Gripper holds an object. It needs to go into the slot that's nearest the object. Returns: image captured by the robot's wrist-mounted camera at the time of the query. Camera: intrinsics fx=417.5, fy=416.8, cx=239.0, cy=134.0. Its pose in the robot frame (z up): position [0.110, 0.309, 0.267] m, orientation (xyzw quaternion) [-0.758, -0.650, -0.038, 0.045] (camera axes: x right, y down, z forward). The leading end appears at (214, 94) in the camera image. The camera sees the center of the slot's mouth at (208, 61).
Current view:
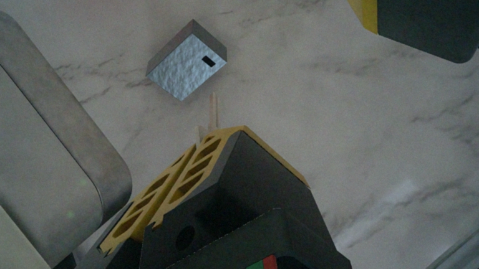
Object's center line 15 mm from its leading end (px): (214, 115)
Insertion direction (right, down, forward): [-0.04, -0.69, 0.73]
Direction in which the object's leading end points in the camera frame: [-0.06, -0.68, 0.74]
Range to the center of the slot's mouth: 21.8 cm
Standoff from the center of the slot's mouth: 30.5 mm
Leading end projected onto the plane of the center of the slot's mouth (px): (214, 57)
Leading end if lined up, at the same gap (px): (207, 98)
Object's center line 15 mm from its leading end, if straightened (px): (214, 115)
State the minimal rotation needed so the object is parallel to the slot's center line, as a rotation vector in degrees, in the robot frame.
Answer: [1, 1, -1]
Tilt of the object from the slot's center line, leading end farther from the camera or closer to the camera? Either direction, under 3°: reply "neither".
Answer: neither
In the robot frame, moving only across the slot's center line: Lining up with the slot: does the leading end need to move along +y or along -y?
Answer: -y
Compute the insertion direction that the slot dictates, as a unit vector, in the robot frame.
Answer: [-0.68, 0.15, -0.71]
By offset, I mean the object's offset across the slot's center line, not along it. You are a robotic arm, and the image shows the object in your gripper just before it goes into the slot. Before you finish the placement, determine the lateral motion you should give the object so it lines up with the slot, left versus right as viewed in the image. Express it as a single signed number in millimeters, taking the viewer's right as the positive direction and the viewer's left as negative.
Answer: -2.9 mm
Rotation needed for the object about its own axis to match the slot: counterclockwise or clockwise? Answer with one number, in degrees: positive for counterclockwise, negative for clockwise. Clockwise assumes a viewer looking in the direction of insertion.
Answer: +9
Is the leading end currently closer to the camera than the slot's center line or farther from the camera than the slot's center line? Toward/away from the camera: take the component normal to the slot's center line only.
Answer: Closer
